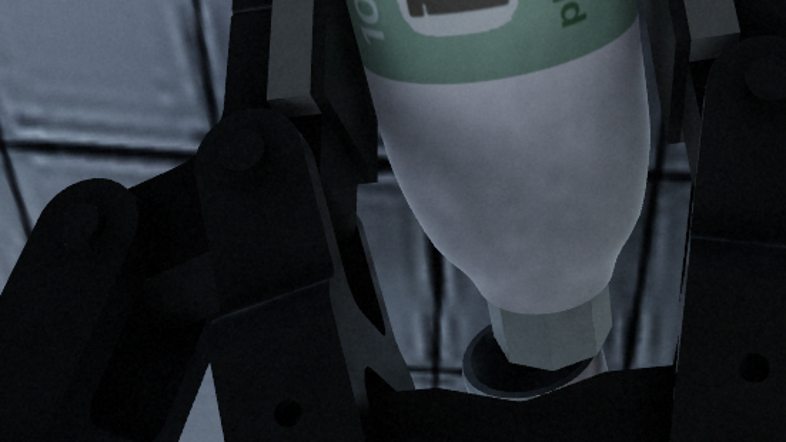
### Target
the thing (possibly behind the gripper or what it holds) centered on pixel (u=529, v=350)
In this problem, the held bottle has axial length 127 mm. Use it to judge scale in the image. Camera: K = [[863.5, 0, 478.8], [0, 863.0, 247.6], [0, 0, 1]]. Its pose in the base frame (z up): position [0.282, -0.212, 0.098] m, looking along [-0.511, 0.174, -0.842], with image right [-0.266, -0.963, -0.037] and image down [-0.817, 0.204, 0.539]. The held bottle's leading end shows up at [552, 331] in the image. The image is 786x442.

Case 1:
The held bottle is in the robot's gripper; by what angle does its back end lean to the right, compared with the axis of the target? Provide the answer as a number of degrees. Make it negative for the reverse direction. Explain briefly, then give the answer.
Leading end at [552, 331]
50 mm back along its center line: [505, 52]
If it were straight, that would be at [473, 56]
The difference has a component of 31.3 px to the right
At about 7.18 px/mm, that's 31.3 / 7.18 = 4.4 mm
Its back end leans asin(4.4 / 50) = 5° that way, so its leading end points to the left
So: 5
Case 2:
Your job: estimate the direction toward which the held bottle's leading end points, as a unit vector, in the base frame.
[-1.00, 0.09, -0.01]
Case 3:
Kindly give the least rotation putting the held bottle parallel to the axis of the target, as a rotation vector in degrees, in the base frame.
[0, 1, 5]
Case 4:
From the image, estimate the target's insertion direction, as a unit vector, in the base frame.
[-1.00, 0.00, 0.01]
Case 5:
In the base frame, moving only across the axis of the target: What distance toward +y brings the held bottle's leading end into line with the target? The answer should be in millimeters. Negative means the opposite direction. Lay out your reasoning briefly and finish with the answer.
Move to the right ≈ -4.8 mm, along [0.00, -0.99, -0.16]
Move away from the viewer ≈ 3.3 mm, along [-0.01, 0.16, -0.99]
y: -4.8 × -0.99 + 3.3 × 0.16 = 5.3 mm
So: 5.3
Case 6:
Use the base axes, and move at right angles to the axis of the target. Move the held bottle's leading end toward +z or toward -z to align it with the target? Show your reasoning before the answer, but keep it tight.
Move to the right ≈ -4.8 mm, along [0.00, -0.99, -0.16]
Move away from the viewer ≈ 3.3 mm, along [-0.01, 0.16, -0.99]
z: -4.8 × -0.16 + 3.3 × -0.99 = -2.5 mm
So: -z
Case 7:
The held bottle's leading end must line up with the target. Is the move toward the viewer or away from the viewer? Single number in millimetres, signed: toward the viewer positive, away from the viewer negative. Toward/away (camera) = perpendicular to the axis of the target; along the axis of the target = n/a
-3.3
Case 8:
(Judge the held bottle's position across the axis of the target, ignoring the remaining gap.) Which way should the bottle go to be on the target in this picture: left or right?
left
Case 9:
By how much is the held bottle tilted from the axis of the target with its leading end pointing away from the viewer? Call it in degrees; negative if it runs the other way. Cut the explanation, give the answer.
2
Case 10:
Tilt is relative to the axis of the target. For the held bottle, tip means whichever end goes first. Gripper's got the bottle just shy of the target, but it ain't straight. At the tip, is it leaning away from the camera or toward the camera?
Away
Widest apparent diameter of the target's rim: 122 px
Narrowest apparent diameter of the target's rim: 75 px
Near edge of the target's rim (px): [540, 389]
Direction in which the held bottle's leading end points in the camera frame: [0.18, 0.83, 0.54]
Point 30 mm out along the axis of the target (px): [484, 206]
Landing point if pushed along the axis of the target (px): [559, 354]
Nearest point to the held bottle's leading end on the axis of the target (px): [522, 328]
